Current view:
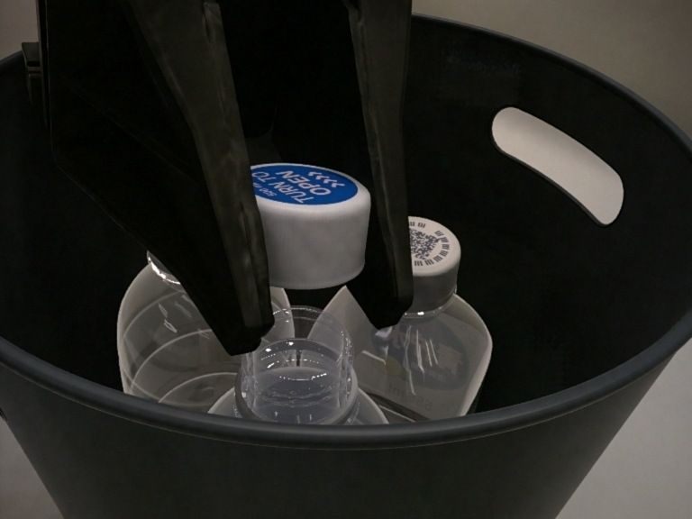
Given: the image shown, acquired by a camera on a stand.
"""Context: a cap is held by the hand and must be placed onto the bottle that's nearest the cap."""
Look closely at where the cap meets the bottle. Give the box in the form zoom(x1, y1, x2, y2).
zoom(110, 130, 440, 460)
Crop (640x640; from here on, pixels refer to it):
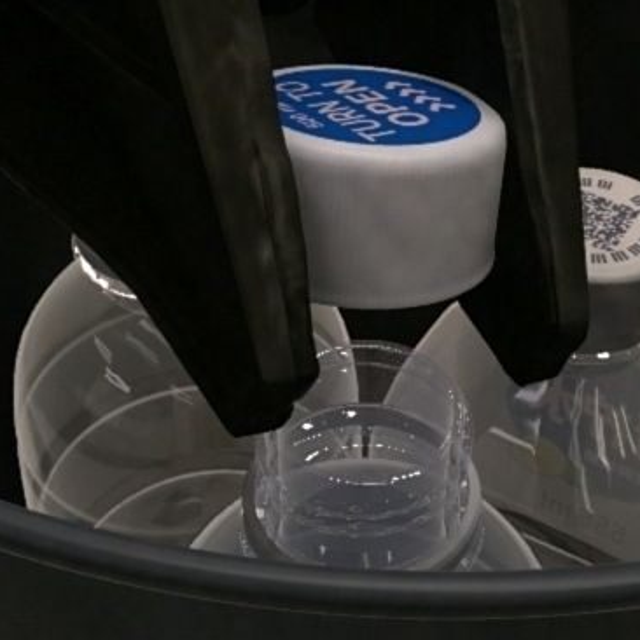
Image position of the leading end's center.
(355,243)
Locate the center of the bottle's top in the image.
(365,406)
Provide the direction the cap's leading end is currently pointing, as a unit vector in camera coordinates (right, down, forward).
[-0.11, 0.90, 0.43]
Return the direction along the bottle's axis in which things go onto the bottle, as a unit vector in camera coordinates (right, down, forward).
[-0.06, 0.77, 0.63]
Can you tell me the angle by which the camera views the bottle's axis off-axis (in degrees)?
44 degrees
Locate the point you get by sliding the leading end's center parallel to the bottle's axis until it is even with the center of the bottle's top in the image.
(353,395)
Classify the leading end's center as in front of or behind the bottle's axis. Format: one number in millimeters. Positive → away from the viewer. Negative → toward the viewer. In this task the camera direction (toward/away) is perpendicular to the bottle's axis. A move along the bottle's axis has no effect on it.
1.9
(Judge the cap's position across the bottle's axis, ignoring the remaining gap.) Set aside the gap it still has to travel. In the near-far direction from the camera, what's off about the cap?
It's too far from the camera.
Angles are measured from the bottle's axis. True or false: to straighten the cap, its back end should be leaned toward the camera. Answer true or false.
true
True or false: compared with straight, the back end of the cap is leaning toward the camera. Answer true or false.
false
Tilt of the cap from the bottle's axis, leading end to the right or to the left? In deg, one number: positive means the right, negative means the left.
-3
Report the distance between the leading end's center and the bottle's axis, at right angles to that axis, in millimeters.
2.4 mm
